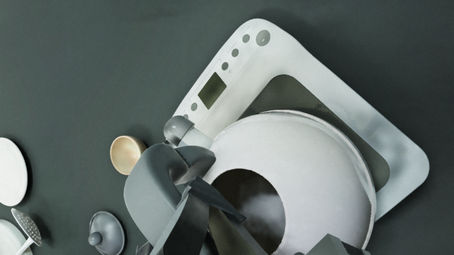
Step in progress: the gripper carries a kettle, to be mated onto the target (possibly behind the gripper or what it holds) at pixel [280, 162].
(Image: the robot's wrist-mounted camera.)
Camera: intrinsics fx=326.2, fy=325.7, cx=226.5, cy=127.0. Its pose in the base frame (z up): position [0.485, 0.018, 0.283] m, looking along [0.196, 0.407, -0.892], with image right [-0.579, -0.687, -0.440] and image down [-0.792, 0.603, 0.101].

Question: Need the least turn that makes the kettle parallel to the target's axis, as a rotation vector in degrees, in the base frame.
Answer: [0, -8, 0]

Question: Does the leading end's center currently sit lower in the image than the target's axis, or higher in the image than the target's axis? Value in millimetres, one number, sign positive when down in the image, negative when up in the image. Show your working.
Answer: Leading end at (285, 194), target at (280, 162)
Gap along the axis ≈ 16.9 mm
Pushed straight on, it lands at (291, 188)
Its miss has a component of 24.7 px down in the image
Scale that way ≈ 1.23 px/mm
Offset = 24.7 / 1.23 = 20.1 mm
Answer: 20.1

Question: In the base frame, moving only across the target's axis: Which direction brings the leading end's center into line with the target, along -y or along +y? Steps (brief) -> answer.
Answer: Move right ≈ -8.9 mm, along [-0.64, -0.76, 0.00]
Move down in the image ≈ -20.1 mm, along [-0.76, 0.64, 0.00]
y: -8.9 × -0.76 + -20.1 × 0.64 = -6.1 mm
Answer: -y

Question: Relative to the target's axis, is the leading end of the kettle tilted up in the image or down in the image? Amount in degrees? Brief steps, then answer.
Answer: Leading end at (285, 194)
50 mm back along its center line: (255, 208)
If it were straight, that would be at (261, 217)
The difference has a component of 7.8 px up in the image
At about 1.57 px/mm, that's 7.8 / 1.57 = 5.0 mm
Its back end leans asin(5.0 / 50) = 6° that way, so its leading end points down in the image
Answer: 6° down

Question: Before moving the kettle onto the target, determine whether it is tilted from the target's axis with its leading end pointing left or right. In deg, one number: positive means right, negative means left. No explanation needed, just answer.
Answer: 5

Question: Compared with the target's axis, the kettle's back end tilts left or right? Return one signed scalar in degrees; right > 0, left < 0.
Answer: -5

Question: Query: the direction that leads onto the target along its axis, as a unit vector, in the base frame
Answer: [0.00, 0.00, -1.00]

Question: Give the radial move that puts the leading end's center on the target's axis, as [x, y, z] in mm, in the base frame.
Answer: [21.1, -6.2, 0.0]

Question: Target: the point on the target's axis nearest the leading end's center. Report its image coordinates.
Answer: (274, 166)
